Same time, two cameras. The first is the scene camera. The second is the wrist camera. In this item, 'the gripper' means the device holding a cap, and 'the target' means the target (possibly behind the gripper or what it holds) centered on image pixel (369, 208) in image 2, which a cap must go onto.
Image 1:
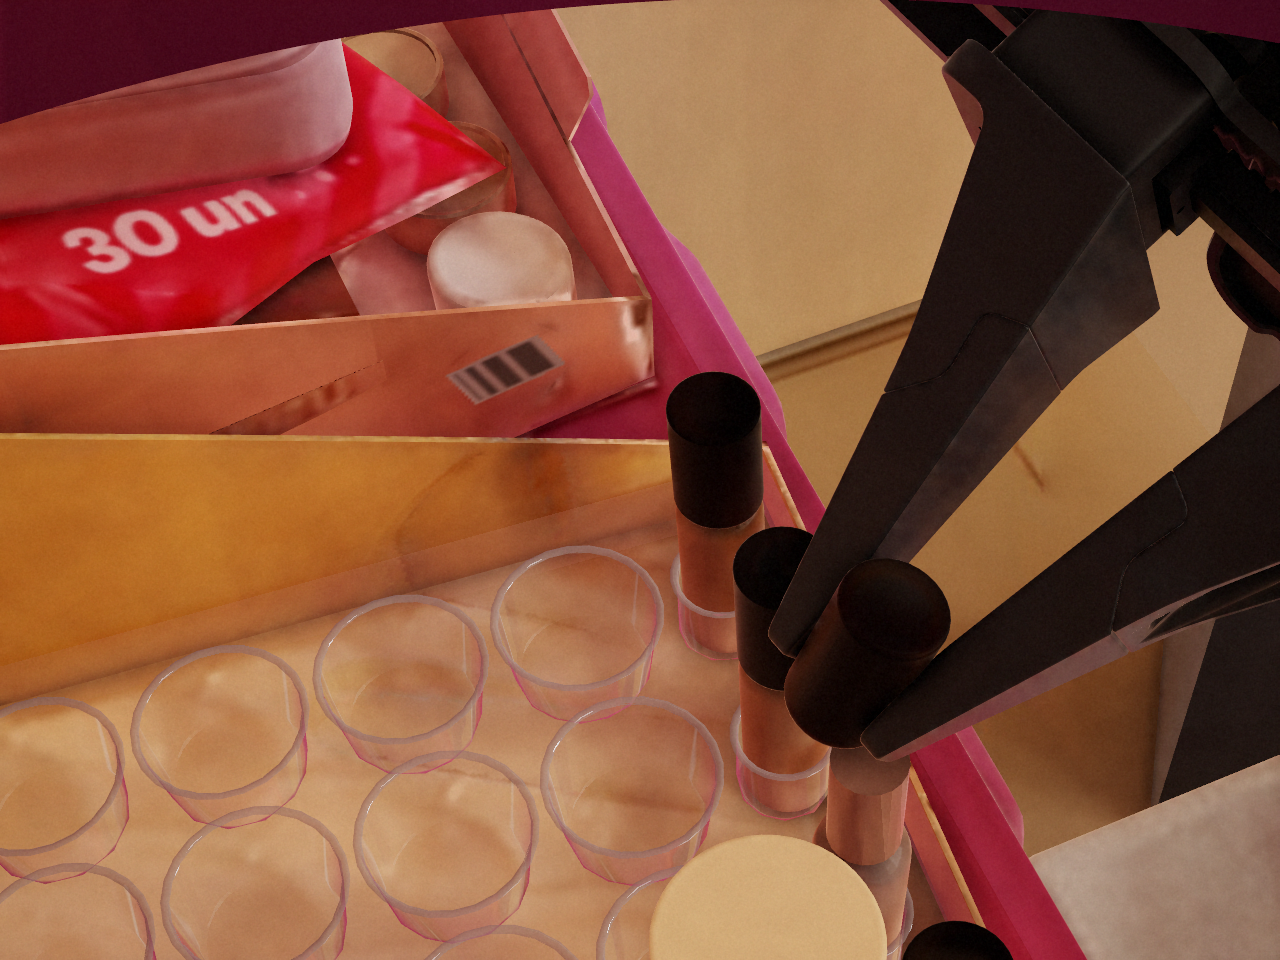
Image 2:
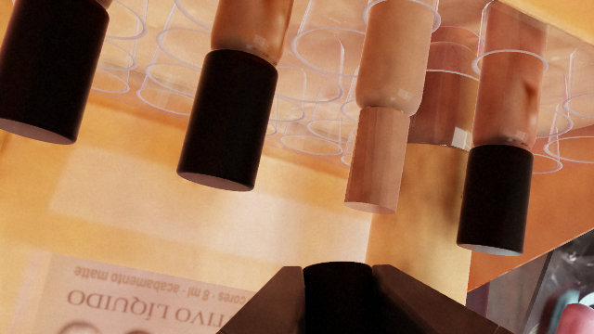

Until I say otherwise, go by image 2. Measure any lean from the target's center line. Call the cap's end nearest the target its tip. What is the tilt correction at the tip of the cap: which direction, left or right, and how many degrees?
Right, 12.8°
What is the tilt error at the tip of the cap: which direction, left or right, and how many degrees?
Left, 12.8°
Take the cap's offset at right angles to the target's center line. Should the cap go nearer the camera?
Yes
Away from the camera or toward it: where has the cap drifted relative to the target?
Away from it
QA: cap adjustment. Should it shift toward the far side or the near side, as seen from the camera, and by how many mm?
Near side, 2.4 mm
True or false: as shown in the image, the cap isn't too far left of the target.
False
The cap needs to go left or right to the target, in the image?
Right
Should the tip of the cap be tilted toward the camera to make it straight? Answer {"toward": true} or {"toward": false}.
{"toward": true}
